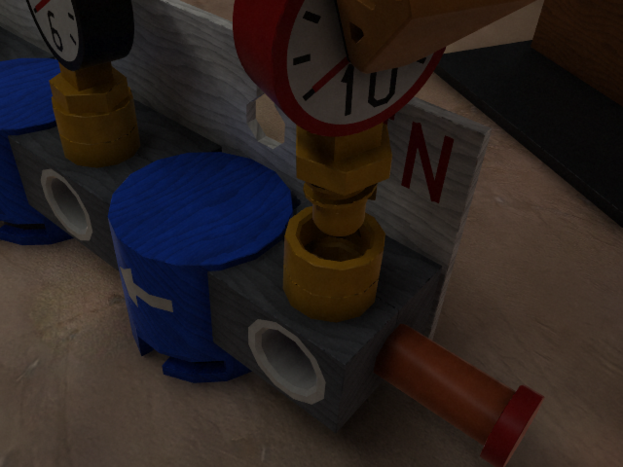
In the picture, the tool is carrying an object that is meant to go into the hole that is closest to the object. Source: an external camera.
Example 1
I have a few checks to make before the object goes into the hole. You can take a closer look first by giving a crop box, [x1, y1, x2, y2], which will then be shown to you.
[190, 0, 460, 270]
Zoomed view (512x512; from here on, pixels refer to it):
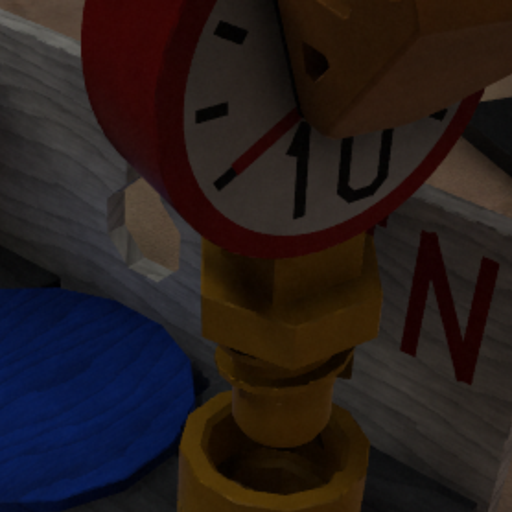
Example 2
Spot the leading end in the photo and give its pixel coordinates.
(280,418)
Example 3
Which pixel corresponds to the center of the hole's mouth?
(275,442)
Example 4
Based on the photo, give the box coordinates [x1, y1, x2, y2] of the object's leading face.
[233, 386, 327, 451]
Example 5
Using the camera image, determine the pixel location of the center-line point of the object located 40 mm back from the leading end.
(294,193)
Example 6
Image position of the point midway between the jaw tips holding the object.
(298,96)
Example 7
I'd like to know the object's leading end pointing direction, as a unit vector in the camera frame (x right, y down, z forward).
[-0.01, 0.71, 0.70]
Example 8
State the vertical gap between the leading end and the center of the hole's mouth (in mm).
4.7 mm
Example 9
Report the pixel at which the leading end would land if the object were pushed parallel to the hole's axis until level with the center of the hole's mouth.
(278,441)
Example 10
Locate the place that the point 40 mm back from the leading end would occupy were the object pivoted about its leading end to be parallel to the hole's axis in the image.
(305,184)
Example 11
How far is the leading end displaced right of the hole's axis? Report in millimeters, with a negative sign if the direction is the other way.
0.4
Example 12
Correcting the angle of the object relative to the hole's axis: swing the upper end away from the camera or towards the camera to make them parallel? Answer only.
away
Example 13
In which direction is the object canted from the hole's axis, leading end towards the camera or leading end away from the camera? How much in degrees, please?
away, 4°
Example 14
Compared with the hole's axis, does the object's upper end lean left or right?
left
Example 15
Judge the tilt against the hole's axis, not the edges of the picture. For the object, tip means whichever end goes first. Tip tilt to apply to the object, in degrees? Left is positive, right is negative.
+2°
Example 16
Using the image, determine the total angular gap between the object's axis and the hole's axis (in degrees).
4°
